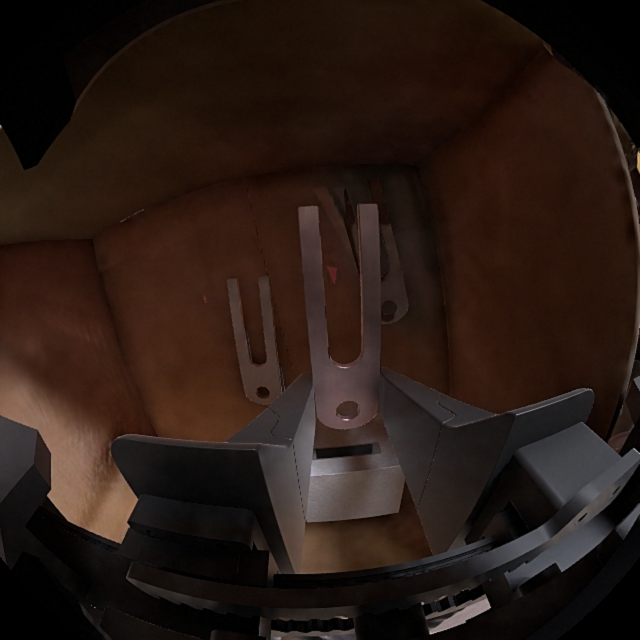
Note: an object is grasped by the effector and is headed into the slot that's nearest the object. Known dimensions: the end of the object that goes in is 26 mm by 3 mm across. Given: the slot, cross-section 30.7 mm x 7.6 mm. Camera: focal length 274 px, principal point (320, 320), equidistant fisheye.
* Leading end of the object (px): (347, 427)
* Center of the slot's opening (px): (344, 451)
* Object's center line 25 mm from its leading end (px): (346, 376)
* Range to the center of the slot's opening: 14.7 cm
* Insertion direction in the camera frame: [0.08, 0.96, 0.28]
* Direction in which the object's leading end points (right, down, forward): [0.07, 0.95, 0.29]
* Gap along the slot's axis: 28 mm
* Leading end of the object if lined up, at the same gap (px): (342, 409)
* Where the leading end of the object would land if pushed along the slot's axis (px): (349, 469)
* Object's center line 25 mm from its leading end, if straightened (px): (345, 376)
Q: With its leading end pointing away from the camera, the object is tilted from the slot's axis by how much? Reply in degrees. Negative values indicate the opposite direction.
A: 1
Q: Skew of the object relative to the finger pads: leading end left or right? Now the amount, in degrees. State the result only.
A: Right, 1°
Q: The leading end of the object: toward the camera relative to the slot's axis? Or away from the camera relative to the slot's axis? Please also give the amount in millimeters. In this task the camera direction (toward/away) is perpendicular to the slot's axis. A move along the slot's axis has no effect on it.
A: Toward, 13 mm
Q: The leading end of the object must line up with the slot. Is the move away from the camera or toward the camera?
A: Away
